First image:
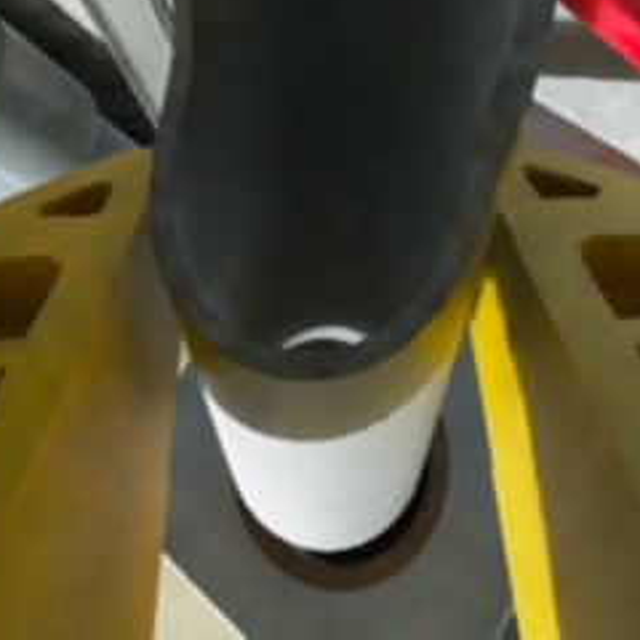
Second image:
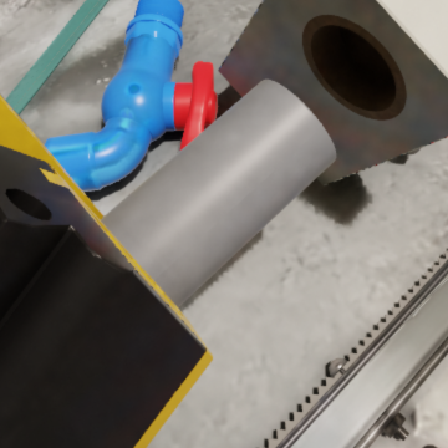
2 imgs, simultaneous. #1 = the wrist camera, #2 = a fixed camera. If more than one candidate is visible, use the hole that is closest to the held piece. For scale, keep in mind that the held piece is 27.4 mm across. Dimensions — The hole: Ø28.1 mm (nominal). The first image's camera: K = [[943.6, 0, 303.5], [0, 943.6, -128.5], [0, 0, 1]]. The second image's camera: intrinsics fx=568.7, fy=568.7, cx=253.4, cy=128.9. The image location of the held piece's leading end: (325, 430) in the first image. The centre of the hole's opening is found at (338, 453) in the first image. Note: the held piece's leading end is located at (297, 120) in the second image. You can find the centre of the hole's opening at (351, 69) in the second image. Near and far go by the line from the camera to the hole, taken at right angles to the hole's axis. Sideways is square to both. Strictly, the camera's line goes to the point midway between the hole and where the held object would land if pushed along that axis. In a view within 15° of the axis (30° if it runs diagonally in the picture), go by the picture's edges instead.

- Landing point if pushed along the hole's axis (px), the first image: (342, 447)

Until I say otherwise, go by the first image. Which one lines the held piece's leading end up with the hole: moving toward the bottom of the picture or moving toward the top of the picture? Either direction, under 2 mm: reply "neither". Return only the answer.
neither
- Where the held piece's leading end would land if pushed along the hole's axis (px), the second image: (349, 71)
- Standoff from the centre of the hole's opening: 21.3 mm
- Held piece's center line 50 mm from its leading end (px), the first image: (322, 303)

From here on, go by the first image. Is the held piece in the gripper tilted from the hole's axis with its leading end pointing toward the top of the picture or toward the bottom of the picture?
Down

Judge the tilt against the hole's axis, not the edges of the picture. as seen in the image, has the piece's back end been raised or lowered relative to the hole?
it's been raised.
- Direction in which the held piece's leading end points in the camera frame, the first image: [0.02, 0.69, 0.73]
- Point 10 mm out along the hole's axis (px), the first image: (331, 446)
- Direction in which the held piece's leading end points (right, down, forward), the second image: [0.73, -0.64, 0.22]
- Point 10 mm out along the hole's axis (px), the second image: (327, 92)
